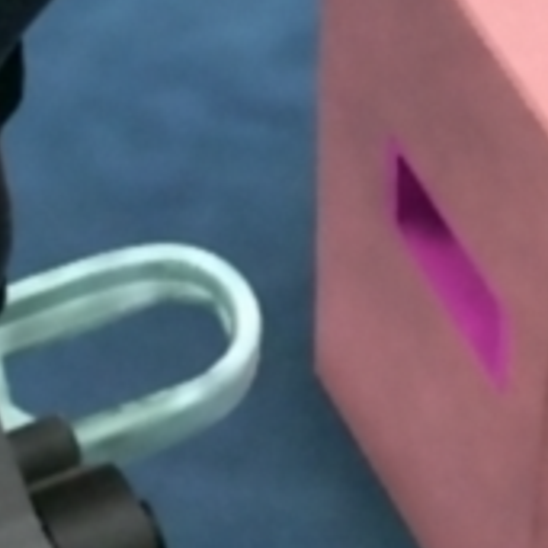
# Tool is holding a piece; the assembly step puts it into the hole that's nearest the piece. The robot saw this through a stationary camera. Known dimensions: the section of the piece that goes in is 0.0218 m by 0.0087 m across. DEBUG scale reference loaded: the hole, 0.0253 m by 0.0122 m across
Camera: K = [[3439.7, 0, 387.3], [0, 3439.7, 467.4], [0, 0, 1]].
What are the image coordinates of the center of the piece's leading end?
(252, 306)

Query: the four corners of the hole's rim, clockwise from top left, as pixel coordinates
(398, 149), (501, 309), (495, 380), (395, 222)

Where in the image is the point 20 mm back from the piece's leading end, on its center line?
(84, 370)

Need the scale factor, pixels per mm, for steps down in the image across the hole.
9.1

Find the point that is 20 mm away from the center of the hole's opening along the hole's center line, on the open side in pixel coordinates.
(281, 323)

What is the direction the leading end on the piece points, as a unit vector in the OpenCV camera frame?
[0.89, -0.36, 0.27]

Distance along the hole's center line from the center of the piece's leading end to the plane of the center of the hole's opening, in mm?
21 mm

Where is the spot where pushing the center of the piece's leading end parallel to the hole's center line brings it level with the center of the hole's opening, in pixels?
(423, 245)

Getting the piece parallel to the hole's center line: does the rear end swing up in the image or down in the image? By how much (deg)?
up, 1.2°

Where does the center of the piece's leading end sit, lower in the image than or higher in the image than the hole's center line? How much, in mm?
higher, 3 mm

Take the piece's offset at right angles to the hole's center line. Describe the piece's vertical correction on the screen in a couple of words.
Move it down

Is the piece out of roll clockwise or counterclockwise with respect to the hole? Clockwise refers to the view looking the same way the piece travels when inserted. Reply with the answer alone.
clockwise

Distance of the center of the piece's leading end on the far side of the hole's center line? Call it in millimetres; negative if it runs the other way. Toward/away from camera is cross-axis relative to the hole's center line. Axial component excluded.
5

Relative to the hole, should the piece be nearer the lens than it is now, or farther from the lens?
Nearer
